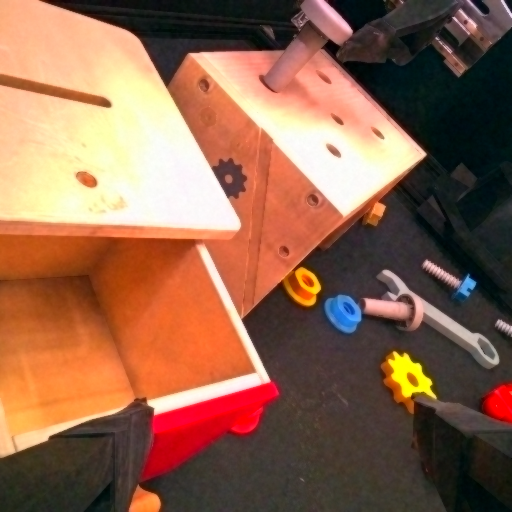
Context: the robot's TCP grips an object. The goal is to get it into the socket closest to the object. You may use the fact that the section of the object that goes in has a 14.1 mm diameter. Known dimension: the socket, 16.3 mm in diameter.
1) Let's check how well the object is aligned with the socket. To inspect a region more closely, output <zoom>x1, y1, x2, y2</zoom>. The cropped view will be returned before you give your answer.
<zoom>240, 20, 340, 120</zoom>
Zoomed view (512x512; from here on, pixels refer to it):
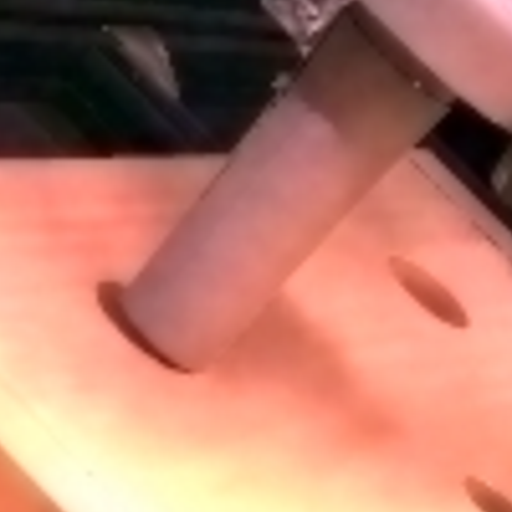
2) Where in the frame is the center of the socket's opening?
(149, 327)
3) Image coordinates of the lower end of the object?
(161, 335)
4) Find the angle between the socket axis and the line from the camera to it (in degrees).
70
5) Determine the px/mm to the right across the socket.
8.2
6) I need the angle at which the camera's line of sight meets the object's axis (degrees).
75
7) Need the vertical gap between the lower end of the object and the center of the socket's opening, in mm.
1.1
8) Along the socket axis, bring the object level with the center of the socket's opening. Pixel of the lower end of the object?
(155, 342)
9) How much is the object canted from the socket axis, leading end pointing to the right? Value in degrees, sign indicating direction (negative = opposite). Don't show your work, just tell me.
-3
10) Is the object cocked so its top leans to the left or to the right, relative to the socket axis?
Right
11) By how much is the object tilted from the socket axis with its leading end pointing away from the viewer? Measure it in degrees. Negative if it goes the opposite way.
-5
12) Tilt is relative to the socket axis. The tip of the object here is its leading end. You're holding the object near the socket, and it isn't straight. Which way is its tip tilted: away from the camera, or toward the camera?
toward
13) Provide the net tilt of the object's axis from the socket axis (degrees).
5
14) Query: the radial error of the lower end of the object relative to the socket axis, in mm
3.4
